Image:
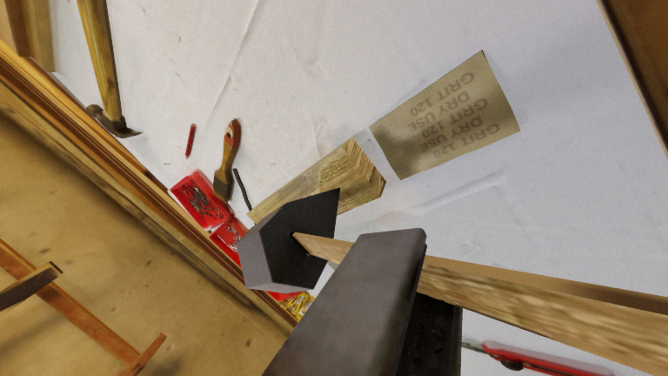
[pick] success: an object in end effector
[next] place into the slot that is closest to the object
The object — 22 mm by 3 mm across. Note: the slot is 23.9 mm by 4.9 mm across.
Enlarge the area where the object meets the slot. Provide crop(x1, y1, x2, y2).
crop(270, 170, 380, 280)
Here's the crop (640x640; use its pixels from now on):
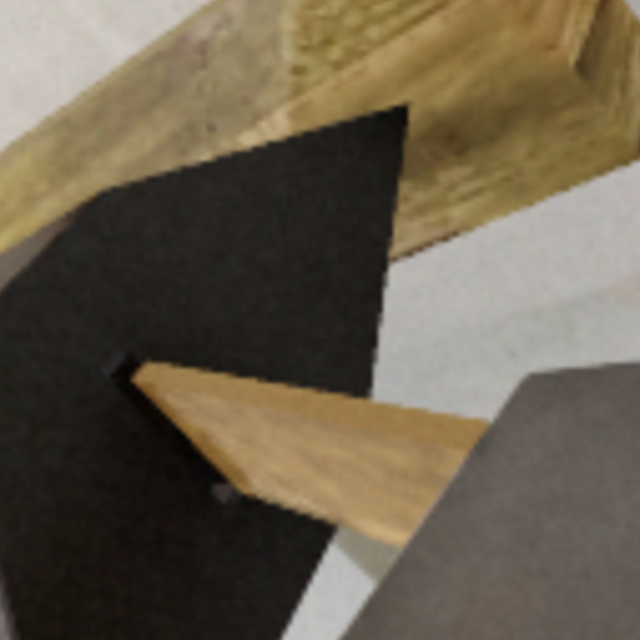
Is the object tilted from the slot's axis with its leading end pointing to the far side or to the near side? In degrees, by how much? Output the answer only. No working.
far side, 17°
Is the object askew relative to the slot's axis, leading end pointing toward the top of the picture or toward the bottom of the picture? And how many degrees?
up, 14°
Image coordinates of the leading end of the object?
[195, 427]
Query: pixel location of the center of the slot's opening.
[177, 428]
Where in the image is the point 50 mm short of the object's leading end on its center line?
[420, 489]
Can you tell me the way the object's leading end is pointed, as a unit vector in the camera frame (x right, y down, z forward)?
[-0.55, 0.12, 0.83]
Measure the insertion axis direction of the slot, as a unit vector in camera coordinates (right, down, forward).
[-0.70, 0.39, 0.60]
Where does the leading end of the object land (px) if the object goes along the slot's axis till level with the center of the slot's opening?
[165, 438]
